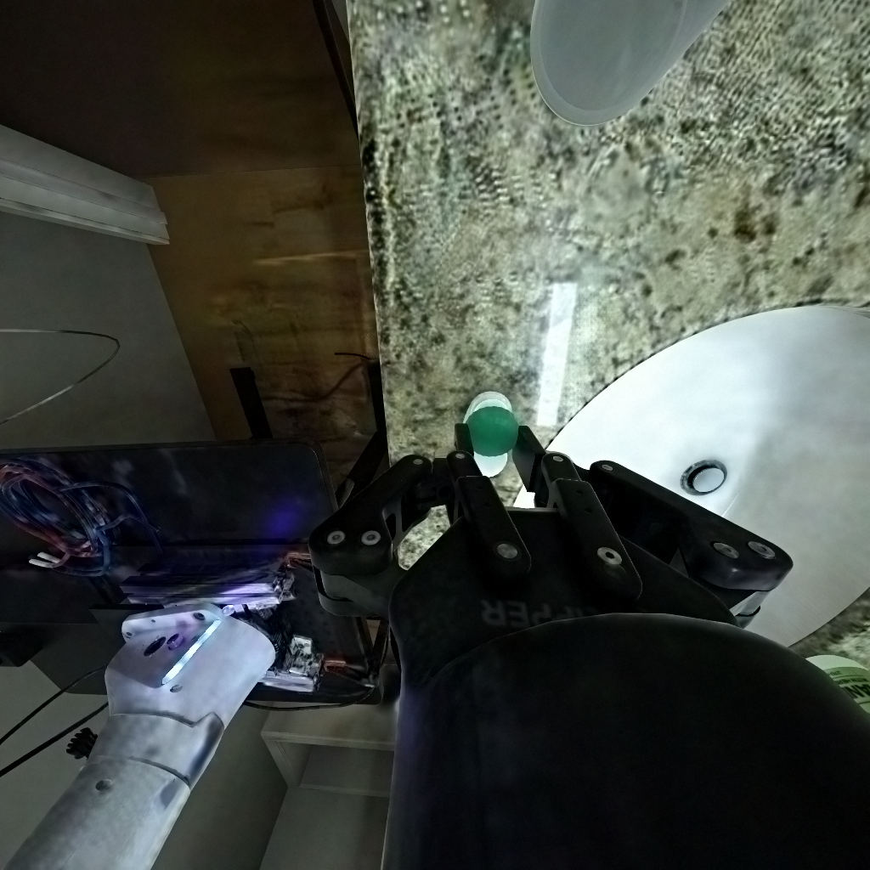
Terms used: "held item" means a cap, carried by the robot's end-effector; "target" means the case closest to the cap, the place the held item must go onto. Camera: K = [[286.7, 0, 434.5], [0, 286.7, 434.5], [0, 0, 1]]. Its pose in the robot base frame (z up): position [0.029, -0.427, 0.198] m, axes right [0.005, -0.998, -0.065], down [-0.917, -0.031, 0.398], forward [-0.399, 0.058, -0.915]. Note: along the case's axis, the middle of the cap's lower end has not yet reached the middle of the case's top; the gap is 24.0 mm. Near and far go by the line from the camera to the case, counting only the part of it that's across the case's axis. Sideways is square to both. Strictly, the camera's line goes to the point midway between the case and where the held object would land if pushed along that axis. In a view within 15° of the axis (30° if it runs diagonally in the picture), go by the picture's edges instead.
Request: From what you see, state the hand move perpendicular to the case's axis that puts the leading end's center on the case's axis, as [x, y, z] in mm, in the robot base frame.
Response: [-0.8, -2.9, 0.0]
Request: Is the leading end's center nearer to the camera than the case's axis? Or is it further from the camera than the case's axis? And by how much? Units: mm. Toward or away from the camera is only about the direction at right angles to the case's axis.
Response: Nearer, 1.8 mm
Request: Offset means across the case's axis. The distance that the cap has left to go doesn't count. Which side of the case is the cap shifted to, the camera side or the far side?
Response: The camera side, 1.8 mm.
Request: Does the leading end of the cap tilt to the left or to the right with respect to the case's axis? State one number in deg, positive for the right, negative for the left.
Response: 6
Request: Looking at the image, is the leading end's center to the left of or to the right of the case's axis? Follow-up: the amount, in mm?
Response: Left, 2.5 mm
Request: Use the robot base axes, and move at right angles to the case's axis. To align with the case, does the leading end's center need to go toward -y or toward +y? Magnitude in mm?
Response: -y, 2.9 mm
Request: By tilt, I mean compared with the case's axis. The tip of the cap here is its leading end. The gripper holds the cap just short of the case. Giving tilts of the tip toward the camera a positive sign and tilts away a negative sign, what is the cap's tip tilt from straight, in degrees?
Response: +13°
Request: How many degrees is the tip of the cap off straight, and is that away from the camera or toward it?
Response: 13°, toward the camera
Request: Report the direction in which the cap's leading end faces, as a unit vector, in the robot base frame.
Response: [0.24, -0.02, -0.97]
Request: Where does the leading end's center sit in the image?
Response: (491, 428)
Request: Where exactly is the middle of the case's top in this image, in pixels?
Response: (491, 416)
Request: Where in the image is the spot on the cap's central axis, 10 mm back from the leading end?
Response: (492, 439)
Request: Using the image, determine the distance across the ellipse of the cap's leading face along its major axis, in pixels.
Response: 55 px
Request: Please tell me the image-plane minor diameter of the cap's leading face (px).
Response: 43 px
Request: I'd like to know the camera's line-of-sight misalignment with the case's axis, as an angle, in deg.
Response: 21°
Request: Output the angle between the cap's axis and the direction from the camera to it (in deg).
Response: 36°
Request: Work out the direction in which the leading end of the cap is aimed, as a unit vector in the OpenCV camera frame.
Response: [0.08, -0.60, 0.79]
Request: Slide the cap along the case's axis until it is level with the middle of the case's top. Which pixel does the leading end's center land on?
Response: (486, 415)
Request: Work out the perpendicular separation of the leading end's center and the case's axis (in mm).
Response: 3.0 mm
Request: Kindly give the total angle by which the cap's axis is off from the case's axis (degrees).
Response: 14°
